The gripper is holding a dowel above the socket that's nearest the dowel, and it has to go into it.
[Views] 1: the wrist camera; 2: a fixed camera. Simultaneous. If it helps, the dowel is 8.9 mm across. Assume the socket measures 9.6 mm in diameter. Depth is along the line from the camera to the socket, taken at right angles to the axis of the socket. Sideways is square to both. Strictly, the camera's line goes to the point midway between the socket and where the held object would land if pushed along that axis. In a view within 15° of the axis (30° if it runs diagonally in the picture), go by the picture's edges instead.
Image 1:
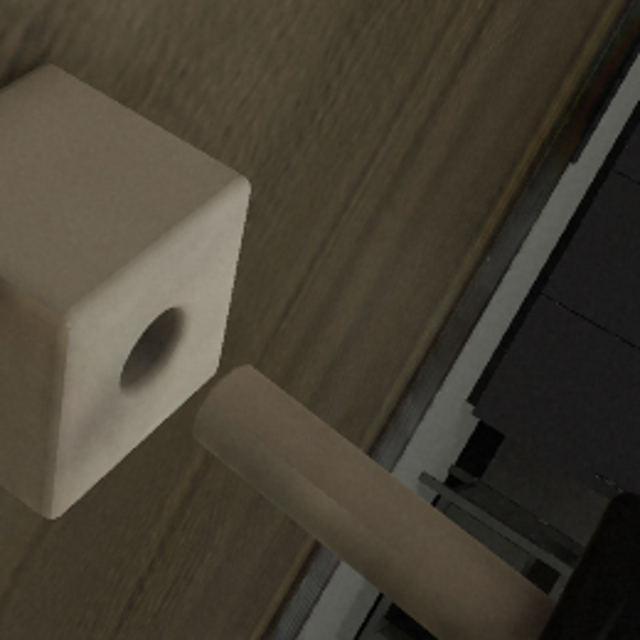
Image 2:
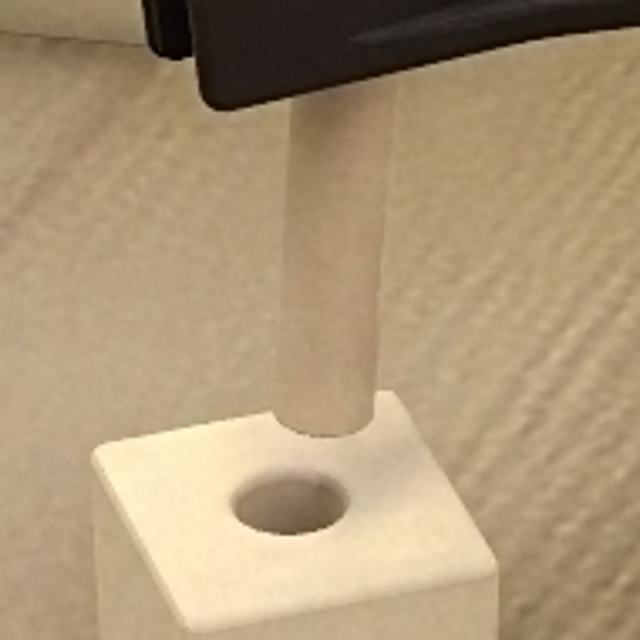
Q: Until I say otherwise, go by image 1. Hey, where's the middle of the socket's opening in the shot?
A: (155, 353)

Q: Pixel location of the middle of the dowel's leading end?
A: (221, 400)

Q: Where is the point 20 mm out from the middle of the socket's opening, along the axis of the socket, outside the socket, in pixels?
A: (316, 460)

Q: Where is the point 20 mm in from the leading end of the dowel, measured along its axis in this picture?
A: (383, 530)

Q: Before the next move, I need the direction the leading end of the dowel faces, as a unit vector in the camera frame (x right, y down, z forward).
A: [-0.73, -0.52, 0.44]

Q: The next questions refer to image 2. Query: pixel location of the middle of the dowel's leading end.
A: (322, 413)

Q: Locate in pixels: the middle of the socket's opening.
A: (289, 498)

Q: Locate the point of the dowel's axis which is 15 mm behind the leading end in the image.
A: (333, 260)

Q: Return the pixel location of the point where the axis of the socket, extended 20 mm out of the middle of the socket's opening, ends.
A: (285, 302)

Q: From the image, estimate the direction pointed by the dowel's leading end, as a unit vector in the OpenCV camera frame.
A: [-0.05, 0.85, 0.52]

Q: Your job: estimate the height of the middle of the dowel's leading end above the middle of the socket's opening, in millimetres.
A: 10 mm

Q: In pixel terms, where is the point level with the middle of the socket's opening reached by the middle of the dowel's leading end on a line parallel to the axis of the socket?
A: (324, 508)

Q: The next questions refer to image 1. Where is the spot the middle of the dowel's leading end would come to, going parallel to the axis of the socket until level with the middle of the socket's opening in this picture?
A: (143, 348)

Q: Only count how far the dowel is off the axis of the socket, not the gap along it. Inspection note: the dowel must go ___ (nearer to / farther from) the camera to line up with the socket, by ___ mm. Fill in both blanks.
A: Farther from, 3 mm

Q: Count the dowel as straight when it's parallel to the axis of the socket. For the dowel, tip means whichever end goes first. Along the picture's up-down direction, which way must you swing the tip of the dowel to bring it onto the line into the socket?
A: Downward

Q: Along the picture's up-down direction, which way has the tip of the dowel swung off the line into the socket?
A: Upward

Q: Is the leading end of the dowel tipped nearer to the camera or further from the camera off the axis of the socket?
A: further

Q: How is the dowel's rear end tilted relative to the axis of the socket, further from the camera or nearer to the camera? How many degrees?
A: nearer, 2 degrees

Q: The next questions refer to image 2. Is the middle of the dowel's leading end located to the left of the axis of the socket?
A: no

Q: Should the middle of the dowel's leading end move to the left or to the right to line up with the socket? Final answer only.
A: left

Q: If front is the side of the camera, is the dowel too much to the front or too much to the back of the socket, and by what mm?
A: Too much to the front, 2 mm.

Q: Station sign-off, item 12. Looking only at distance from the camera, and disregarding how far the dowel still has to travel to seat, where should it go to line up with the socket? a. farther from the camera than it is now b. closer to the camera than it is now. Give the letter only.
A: a
